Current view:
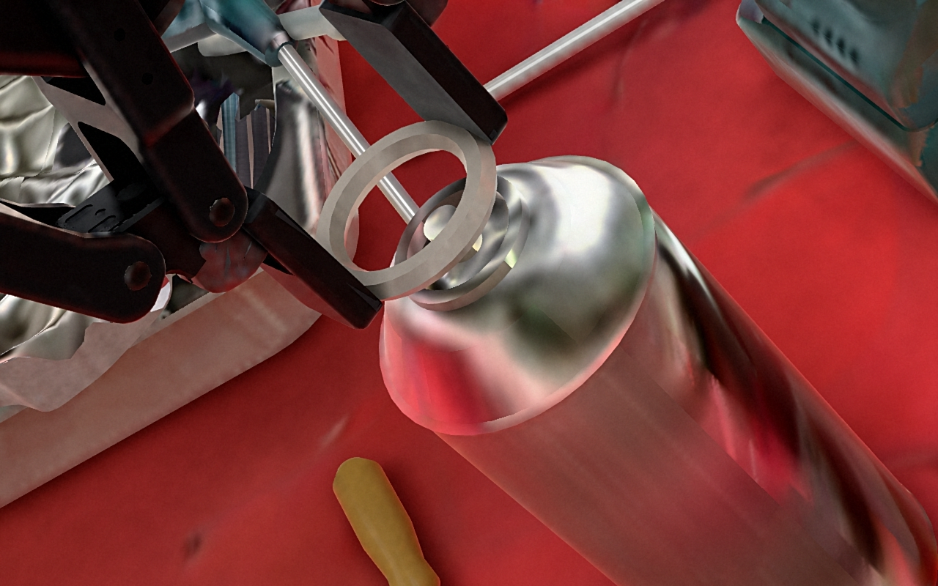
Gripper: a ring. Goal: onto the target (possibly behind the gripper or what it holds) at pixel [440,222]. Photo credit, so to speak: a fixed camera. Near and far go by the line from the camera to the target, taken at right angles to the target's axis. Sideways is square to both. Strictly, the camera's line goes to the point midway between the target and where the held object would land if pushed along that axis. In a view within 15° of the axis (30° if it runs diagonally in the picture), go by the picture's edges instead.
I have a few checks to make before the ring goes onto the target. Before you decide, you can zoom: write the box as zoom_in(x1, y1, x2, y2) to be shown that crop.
zoom_in(250, 120, 500, 370)
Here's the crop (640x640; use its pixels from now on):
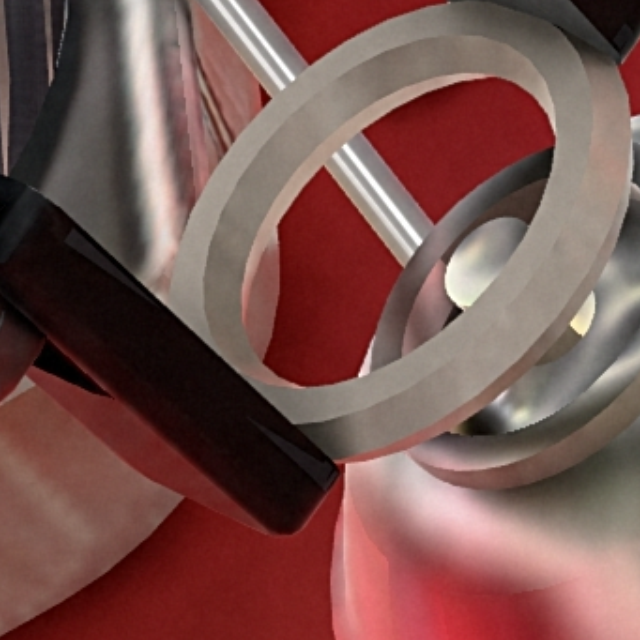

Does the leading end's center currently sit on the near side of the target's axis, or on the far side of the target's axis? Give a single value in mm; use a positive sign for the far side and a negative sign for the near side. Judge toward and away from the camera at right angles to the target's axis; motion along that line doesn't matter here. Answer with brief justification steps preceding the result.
Leading end at (417, 249), target at (488, 261)
Gap along the axis ≈ 3.8 mm
Pushed straight on, it lands at (446, 277)
Its miss has a component of 19.6 px to the far side
Scale that way ≈ 8.29 px/mm
Offset = 19.6 / 8.29 = 2.4 mm
So: 2.4

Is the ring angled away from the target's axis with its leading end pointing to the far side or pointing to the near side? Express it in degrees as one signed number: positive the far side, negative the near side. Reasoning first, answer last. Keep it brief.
Leading end at (417, 249)
10 mm back along its center line: (343, 174)
If it were straight, that would be at (340, 176)
The difference has a component of 0.4 px to the near side
At about 8.15 px/mm, that's 0.4 / 8.15 = 0.0 mm
Its back end leans asin(0.0 / 10) = 0° that way
So: 0

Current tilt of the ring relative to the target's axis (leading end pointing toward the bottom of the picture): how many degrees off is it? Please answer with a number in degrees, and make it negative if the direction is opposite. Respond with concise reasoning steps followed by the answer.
Leading end at (417, 249)
10 mm back along its center line: (343, 174)
If it were straight, that would be at (340, 176)
The difference has a component of 2.7 px toward the top of the picture
At about 13.5 px/mm, that's 2.7 / 13.5 = 0.2 mm
Its back end leans asin(0.2 / 10) = 1° that way, so its leading end points toward the bottom of the picture
So: 1
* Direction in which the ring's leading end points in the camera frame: [0.54, 0.53, 0.66]
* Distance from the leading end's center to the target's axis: 3.9 mm
